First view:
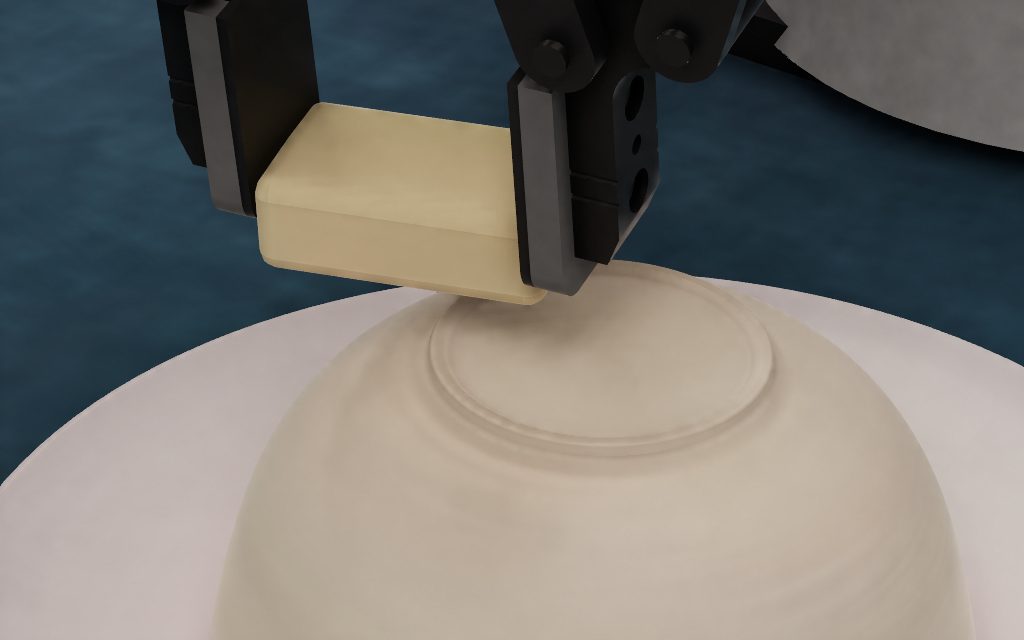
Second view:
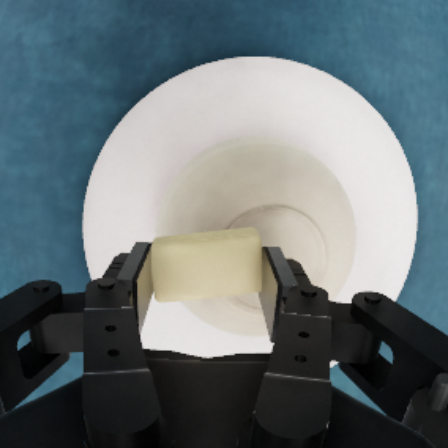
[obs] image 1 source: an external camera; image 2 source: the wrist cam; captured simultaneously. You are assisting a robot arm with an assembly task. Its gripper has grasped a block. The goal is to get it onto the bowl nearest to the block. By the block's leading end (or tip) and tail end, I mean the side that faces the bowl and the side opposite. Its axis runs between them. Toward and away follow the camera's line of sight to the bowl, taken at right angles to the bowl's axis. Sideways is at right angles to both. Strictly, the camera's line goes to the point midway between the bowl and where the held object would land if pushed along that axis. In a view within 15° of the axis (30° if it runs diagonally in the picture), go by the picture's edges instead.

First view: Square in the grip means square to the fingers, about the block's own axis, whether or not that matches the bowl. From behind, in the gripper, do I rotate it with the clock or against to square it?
with
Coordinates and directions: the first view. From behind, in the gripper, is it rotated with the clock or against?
against
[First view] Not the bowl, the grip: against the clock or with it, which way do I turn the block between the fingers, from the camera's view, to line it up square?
with
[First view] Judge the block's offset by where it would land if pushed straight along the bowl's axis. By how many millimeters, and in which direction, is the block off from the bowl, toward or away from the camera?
14.6 mm away from the camera
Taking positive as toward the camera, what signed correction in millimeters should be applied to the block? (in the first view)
+14.6 mm
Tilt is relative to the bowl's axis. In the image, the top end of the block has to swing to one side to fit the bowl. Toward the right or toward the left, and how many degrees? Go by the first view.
Toward the right, 2°
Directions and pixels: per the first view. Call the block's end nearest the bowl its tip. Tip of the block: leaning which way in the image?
Right
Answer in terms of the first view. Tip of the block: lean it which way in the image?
Left
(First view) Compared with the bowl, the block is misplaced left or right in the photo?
Left
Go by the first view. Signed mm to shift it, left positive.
-25.2 mm
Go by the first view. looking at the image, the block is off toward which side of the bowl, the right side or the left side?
the left side
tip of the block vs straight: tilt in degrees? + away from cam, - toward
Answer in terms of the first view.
+4°
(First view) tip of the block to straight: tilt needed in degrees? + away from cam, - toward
-4°
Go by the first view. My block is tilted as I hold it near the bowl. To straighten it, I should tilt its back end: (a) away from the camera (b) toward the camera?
a
